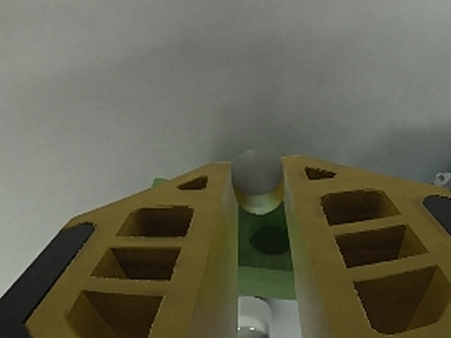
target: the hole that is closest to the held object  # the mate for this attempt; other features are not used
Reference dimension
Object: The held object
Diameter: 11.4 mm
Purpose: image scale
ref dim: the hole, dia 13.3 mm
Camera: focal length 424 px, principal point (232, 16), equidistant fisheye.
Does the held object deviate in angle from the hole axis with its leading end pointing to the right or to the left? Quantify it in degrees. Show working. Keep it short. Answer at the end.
Leading end at (261, 206)
10 mm back along its center line: (259, 189)
If it were straight, that would be at (261, 187)
The difference has a component of 2.0 px to the left
At about 4.45 px/mm, that's 2.0 / 4.45 = 0.4 mm
Its tail end leans asin(0.4 / 10) = 2° that way, so its leading end points to the right
So: 2° right
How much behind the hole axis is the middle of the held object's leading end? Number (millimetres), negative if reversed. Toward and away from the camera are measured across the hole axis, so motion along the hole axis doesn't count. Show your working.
Leading end at (261, 206), hole at (273, 231)
Gap along the axis ≈ 9.1 mm
Pushed straight in, it lands at (261, 221)
Its miss has a component of 10.3 px away from the viewer
Scale that way ≈ 3.4 px/mm
Offset = 10.3 / 3.4 = 3.0 mm
So: 3.0
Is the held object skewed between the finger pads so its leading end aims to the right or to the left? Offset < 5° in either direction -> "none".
none
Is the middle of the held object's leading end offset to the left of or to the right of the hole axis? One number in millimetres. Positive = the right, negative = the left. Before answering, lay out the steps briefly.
Leading end at (261, 206), hole at (273, 231)
Gap along the axis ≈ 9.1 mm
Pushed straight in, it lands at (261, 221)
Its miss has a component of 11.4 px to the left
Scale that way ≈ 3.86 px/mm
Offset = 11.4 / 3.86 = 3.0 mm
So: -3.0
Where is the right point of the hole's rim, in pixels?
(299, 231)
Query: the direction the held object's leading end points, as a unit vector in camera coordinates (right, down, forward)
[0.11, 0.76, 0.64]
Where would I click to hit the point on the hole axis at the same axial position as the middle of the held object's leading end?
(273, 217)
